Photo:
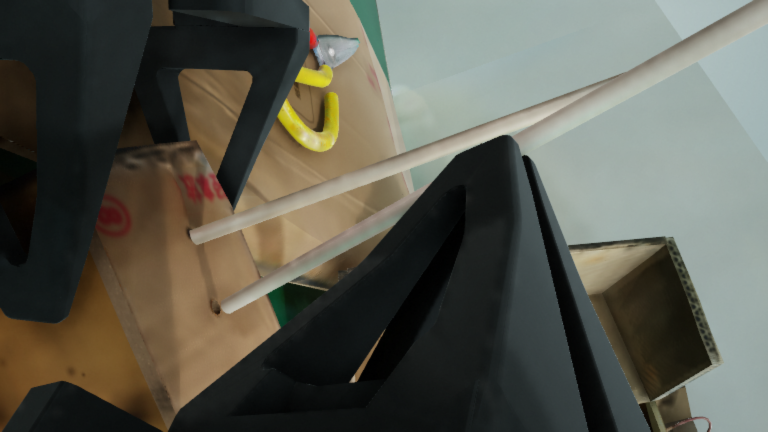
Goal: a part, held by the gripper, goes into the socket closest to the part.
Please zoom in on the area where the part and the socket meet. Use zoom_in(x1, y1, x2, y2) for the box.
zoom_in(150, 220, 320, 390)
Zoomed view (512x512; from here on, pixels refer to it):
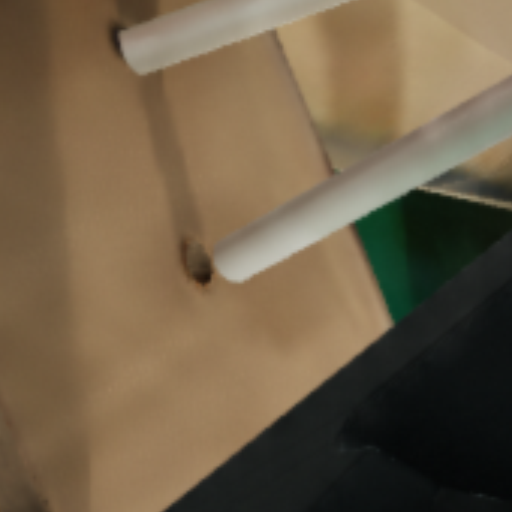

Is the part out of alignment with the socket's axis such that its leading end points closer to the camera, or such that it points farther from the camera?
Farther

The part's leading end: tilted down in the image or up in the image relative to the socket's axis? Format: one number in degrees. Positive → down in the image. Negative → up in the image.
7

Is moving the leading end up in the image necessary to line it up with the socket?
Yes

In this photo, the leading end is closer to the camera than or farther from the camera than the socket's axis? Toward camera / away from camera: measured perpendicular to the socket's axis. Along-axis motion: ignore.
Closer

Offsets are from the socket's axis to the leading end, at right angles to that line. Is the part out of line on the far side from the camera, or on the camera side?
On the camera side, 1.9 mm.

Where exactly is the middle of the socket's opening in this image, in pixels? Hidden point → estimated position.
(199, 263)

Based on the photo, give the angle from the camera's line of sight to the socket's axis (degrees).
59

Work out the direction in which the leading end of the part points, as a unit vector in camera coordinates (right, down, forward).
[-0.72, 0.40, 0.56]

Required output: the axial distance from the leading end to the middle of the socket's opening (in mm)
4.3

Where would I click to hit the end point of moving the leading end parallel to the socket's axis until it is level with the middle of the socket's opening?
(191, 273)
